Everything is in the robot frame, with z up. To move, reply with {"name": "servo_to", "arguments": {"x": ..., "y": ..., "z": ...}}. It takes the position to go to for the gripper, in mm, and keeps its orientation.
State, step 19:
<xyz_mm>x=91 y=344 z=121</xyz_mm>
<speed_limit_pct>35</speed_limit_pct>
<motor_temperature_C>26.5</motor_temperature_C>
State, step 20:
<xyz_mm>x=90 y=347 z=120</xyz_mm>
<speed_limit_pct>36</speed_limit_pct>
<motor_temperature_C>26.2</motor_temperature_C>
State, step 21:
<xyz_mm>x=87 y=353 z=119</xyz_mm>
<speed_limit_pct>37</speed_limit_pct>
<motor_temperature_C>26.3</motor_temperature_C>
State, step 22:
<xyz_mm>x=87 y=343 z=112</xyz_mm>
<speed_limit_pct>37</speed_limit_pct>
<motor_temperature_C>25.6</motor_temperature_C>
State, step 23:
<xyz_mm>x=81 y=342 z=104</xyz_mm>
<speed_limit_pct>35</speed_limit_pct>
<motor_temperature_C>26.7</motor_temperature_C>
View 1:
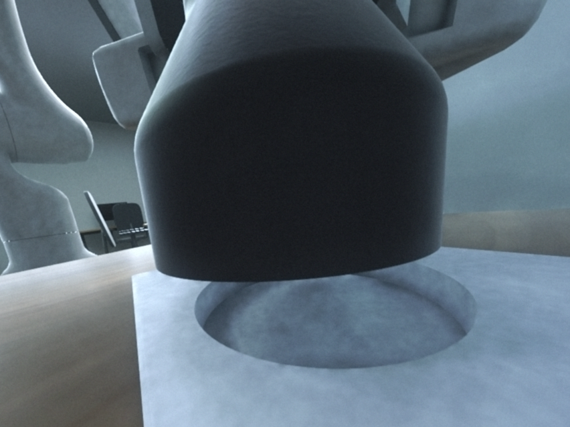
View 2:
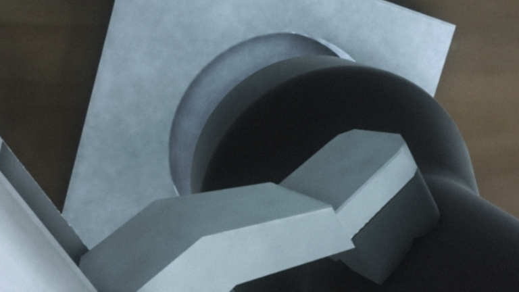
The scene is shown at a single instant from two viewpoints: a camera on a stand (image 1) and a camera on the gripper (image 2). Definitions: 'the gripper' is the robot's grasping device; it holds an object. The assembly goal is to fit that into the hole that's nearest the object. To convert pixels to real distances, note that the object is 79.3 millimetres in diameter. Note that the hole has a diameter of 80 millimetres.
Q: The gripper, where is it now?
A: x=81 y=342 z=104
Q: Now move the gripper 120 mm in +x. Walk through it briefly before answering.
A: Now at x=81 y=342 z=104
Move by x=120 y=0 z=0
x: 81 + 120 = 201
y: 342 + 0 = 342
z: 104 + 0 = 104
So: {"name": "servo_to", "arguments": {"x": 201, "y": 342, "z": 104}}
